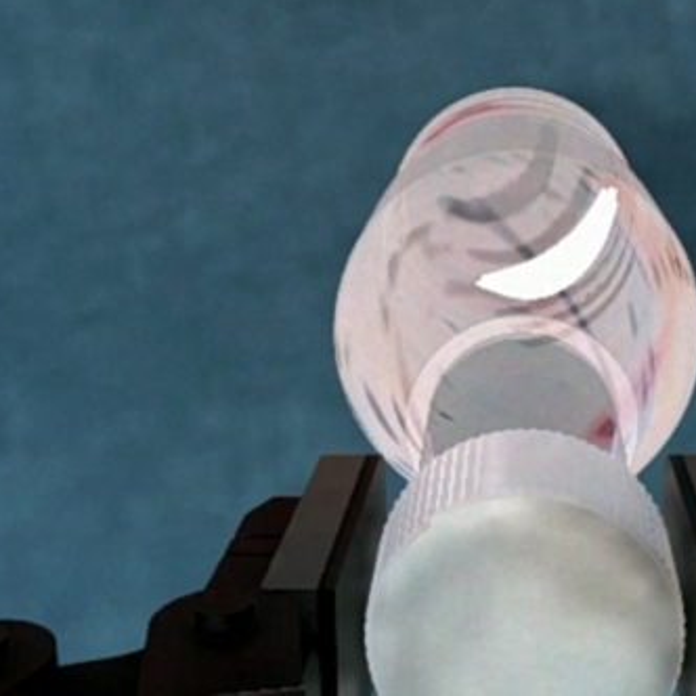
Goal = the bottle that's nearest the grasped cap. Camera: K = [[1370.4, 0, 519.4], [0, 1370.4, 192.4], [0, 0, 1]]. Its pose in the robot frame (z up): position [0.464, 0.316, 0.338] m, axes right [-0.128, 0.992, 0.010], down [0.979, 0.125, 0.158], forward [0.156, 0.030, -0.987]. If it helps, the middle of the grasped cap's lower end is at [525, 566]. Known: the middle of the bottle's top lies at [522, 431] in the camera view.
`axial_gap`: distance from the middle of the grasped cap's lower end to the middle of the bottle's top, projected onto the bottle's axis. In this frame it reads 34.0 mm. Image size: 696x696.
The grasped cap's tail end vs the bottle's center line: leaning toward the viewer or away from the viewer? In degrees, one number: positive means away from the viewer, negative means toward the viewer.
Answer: 0.8
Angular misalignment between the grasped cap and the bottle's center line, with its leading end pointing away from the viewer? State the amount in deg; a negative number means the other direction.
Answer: -0.8
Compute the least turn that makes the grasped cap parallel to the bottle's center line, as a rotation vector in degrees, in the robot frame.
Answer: [-1, -1, 0]
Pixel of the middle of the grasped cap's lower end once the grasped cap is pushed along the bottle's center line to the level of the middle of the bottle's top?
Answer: [521, 460]
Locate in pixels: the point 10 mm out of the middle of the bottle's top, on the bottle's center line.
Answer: [523, 456]
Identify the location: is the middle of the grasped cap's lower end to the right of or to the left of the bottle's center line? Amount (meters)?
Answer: left, 0.0002 m
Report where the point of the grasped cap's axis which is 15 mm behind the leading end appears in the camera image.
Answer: [525, 631]
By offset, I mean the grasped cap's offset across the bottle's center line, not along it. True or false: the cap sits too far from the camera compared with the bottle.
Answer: True
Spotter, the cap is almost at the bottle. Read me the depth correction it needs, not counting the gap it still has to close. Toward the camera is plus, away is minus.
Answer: +4.2 mm
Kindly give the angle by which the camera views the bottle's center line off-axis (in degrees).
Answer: 19.0°
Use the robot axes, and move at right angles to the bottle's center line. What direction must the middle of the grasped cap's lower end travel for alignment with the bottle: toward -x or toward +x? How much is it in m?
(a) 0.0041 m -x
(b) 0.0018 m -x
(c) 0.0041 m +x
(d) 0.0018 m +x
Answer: a
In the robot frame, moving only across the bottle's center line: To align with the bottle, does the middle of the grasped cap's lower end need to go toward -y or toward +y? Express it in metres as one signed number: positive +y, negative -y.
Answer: -0.0005
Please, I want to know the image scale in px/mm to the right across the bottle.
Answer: 7.3
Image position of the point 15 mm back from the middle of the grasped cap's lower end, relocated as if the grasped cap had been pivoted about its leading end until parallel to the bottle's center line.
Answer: [527, 630]
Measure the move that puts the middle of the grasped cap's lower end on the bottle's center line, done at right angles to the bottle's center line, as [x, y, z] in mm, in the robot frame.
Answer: [-4.1, -0.5, 0.0]
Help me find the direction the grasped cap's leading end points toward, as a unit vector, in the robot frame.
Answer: [-0.02, 0.01, -1.00]
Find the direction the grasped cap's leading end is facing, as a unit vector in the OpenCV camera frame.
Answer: [0.00, -0.17, 0.99]
